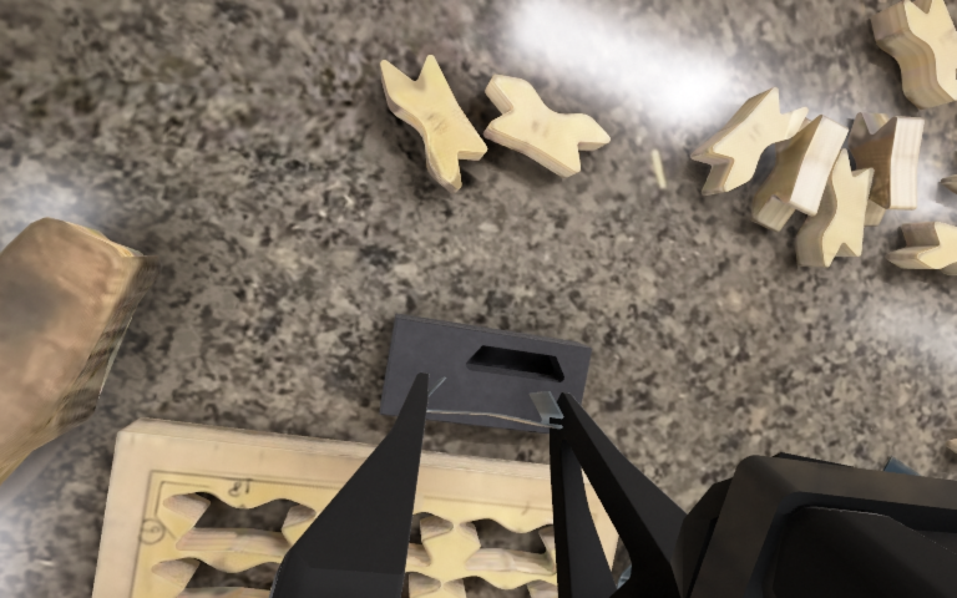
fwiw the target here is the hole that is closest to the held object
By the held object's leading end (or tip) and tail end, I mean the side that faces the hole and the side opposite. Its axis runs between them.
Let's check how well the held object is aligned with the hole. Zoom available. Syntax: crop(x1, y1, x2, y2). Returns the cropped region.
crop(290, 220, 650, 580)
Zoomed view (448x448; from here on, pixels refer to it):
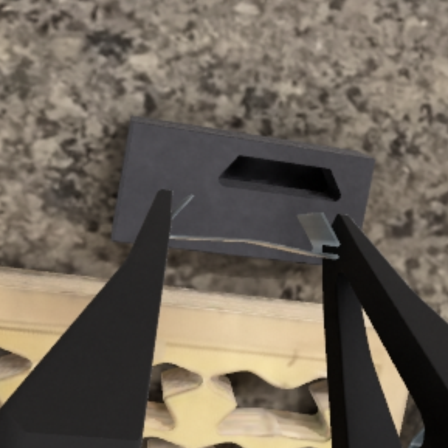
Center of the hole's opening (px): (282, 178)
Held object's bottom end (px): (239, 226)
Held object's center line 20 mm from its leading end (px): (254, 226)
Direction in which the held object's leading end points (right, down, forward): [-0.18, 0.22, 0.96]
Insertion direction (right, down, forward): [-0.18, -0.09, 0.98]
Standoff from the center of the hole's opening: 40.0 mm
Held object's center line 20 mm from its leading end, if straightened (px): (254, 250)
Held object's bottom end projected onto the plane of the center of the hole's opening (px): (218, 191)
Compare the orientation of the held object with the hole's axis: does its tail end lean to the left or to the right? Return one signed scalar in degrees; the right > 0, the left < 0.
0
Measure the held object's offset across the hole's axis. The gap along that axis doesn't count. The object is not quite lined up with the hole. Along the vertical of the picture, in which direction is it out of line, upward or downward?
Downward
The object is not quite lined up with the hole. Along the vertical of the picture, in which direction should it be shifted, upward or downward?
Upward
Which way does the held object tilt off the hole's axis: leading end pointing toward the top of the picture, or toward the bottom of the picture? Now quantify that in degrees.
Down, 18°
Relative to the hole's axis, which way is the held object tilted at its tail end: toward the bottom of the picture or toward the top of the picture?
Up
